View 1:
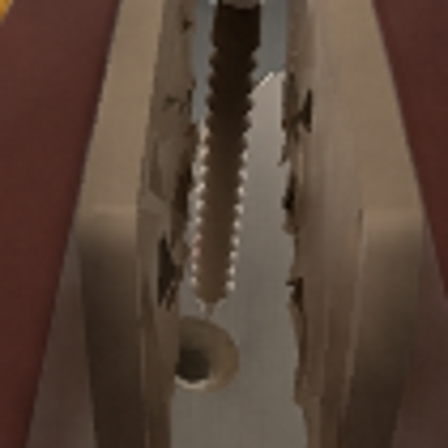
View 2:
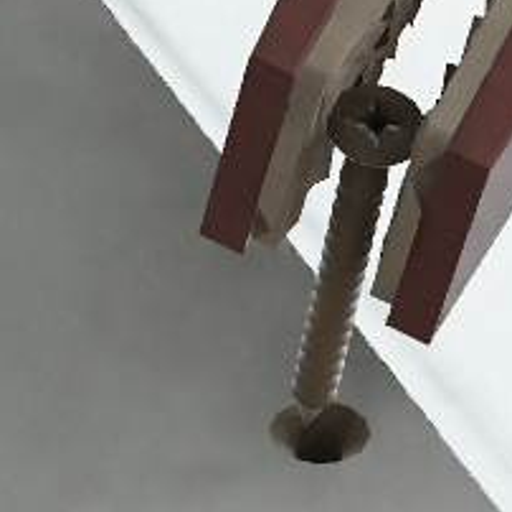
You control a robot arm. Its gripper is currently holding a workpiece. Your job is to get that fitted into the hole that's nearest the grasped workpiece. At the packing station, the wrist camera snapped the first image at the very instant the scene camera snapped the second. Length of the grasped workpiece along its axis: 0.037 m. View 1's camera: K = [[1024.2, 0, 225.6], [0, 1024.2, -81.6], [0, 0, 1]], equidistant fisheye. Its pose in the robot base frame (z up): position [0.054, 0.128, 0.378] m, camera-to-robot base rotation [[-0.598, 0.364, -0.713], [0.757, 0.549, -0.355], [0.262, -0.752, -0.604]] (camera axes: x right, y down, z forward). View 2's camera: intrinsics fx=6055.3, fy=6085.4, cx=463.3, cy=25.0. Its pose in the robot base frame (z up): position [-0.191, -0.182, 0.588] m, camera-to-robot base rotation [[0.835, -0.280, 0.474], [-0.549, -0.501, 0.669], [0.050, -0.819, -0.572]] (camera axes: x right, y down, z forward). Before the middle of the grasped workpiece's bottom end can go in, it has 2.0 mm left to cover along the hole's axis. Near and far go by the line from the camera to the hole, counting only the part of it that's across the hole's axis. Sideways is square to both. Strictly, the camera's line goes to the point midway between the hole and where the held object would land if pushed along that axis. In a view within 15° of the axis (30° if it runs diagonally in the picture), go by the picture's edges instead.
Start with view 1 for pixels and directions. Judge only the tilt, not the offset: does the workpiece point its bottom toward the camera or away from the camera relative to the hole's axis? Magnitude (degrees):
Toward, 6°
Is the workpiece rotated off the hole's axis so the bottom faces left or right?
Right
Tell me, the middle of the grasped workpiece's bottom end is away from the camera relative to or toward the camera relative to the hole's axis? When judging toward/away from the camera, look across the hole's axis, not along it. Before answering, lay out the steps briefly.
View 1: bottom at x=207, y=322, hole at x=196, y=354
View 2: bottom at x=304, y=427, hole at x=319, y=431
Let g be the gap along the axis, d the offset away from view 1's camera, and s the offset to the right in view 1
s ≈ -0.5 mm
In view 1 it looks 3.0 mm out along the axis: 0.5 g + 0.87 d + 0.01 s = 3.0
In view 2 it looks 0.3 mm out along the axis: 0.78 g - 0.46 d + 0.42 s = 0.3
Solving: g = 2.0 mm, d = 2.3 mm
Final answer: Away
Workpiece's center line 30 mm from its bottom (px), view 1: x=235, y=40
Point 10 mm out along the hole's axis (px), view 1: x=227, y=301
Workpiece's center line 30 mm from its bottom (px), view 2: x=363, y=180
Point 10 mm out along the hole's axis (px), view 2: x=324, y=327
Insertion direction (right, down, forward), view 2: [-0.05, 0.82, 0.57]
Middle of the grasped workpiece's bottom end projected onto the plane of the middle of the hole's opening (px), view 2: x=303, y=448
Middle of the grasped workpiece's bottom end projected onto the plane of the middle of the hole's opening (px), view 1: x=202, y=332
